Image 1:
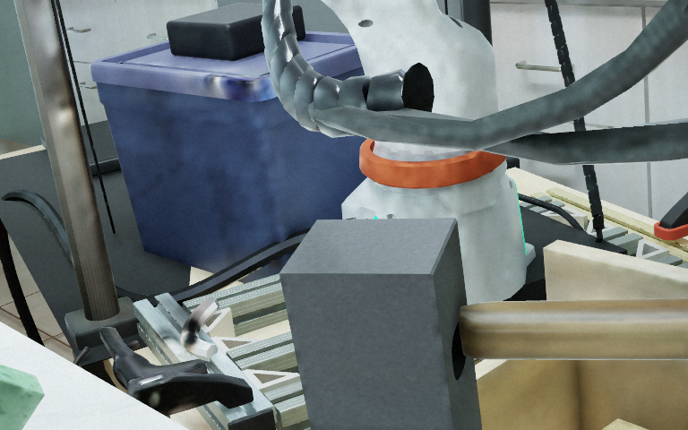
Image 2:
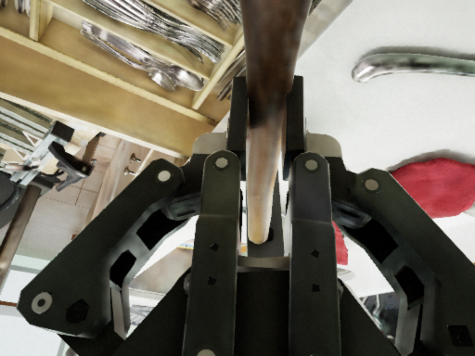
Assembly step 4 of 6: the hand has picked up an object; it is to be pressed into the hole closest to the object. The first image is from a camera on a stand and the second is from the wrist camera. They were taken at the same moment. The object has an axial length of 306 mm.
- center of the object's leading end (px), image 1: (463, 330)
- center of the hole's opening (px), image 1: (459, 348)
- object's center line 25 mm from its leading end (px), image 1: (559, 330)
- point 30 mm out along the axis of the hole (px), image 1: (577, 351)
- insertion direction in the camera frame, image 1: [-0.95, 0.02, 0.32]
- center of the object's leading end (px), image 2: (258, 236)
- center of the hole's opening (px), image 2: (263, 233)
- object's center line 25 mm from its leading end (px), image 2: (258, 225)
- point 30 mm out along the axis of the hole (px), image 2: (265, 219)
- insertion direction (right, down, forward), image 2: [0.02, 0.50, 0.86]
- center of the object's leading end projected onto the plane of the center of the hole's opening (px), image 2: (258, 236)
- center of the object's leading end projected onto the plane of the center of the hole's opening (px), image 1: (462, 330)

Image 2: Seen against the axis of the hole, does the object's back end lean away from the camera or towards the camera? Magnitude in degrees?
1° towards

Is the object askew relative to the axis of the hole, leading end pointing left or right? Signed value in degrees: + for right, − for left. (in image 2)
0

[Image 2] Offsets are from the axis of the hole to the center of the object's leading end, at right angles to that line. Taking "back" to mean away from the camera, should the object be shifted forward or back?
back

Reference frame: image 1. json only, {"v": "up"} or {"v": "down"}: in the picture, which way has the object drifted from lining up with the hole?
{"v": "up"}
